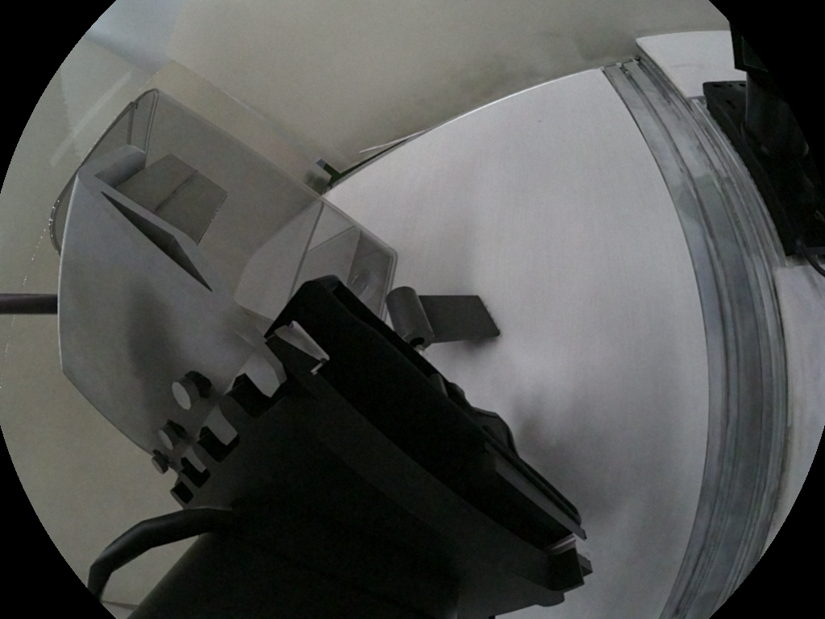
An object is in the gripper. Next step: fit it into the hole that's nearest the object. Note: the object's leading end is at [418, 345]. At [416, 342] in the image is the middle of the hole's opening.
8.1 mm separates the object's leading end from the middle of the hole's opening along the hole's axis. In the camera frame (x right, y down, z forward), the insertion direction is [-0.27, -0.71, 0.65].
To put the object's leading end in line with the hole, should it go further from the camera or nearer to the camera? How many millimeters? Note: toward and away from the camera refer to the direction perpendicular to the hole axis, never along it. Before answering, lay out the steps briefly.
Leading end at [418, 345], hole at [416, 342]
Gap along the axis ≈ 8.1 mm
Pushed straight in, it lands at [414, 335]
Its miss has a component of 6.7 px nearer to the camera
Scale that way ≈ 0.87 px/mm
Offset = 6.7 / 0.87 = 7.7 mm
So: further, 7.7 mm
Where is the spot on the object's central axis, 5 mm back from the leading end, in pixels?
[420, 351]
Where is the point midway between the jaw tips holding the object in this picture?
[458, 432]
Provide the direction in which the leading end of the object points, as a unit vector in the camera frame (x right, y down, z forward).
[-0.26, -0.62, 0.74]
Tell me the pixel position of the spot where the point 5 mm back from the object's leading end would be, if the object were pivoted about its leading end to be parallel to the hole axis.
[420, 352]
